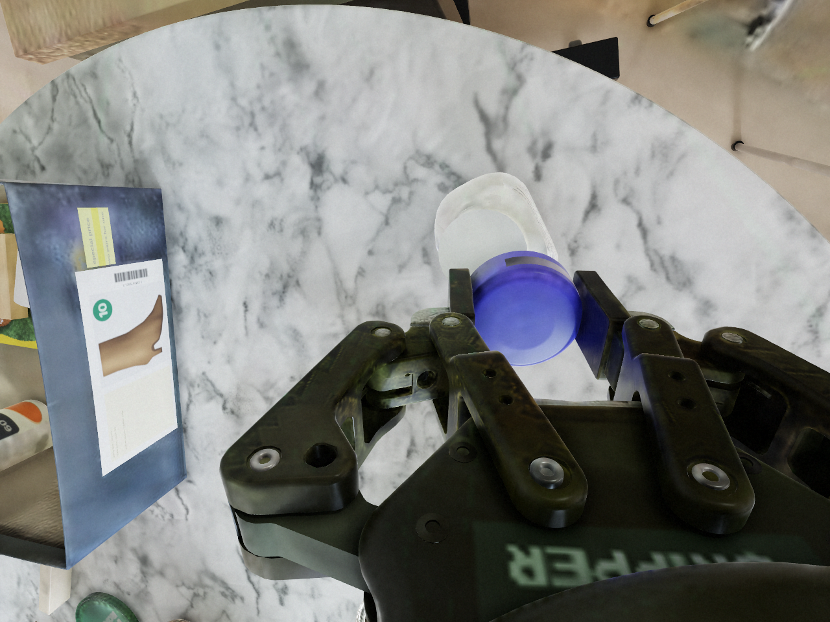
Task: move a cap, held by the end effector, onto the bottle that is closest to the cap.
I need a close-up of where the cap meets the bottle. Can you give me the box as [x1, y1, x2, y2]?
[390, 150, 680, 440]
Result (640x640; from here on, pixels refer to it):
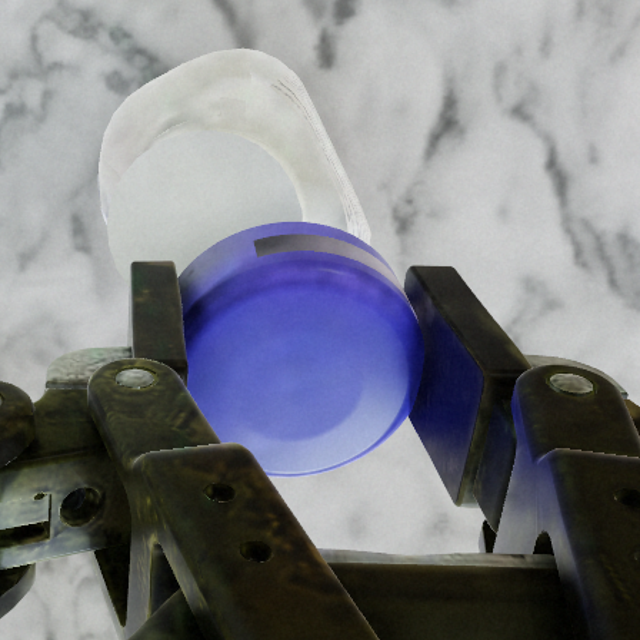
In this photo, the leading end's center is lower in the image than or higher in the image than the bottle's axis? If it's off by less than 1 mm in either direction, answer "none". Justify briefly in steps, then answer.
Leading end at (279, 327), bottle at (202, 229)
Gap along the axis ≈ 19.9 mm
Pushed straight on, it lands at (285, 307)
Its miss has a component of 75.1 px toward the bottom of the picture
Scale that way ≈ 5.37 px/mm
Offset = 75.1 / 5.37 = 14.0 mm
Answer: lower
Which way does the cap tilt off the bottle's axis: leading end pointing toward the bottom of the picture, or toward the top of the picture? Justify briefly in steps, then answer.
Leading end at (279, 327)
10 mm back along its center line: (288, 359)
If it were straight, that would be at (276, 339)
The difference has a component of 20.4 px toward the bottom of the picture
At about 6.2 px/mm, that's 20.4 / 6.2 = 3.3 mm
Its rear end leans asin(3.3 / 10) = 19° that way, so its leading end points toward the top of the picture
Answer: up
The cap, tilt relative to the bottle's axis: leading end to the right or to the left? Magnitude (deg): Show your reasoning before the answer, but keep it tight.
Leading end at (279, 327)
10 mm back along its center line: (288, 359)
If it were straight, that would be at (276, 339)
The difference has a component of 12.6 px to the right
At about 6.48 px/mm, that's 12.6 / 6.48 = 1.9 mm
Its rear end leans asin(1.9 / 10) = 11° that way, so its leading end points to the left
Answer: left, 11°
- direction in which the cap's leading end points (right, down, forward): [0.05, -0.53, 0.85]
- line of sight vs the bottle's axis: 9°
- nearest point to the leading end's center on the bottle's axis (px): (188, 240)
